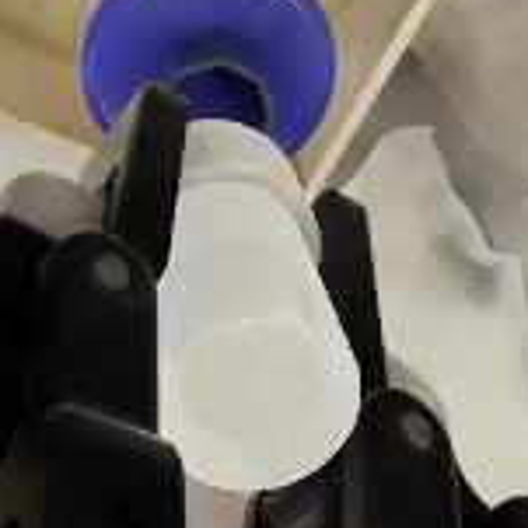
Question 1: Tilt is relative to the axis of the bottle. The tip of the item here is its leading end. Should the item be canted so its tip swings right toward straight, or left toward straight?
Right
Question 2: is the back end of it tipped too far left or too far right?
right
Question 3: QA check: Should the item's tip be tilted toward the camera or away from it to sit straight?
The tip should be tilted 5° toward the camera.
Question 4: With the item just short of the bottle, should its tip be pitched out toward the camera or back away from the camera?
Out toward the camera
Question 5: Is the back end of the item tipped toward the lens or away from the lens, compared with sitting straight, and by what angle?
Toward the lens, 5°
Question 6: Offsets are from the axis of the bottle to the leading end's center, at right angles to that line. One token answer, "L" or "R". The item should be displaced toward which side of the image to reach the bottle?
R
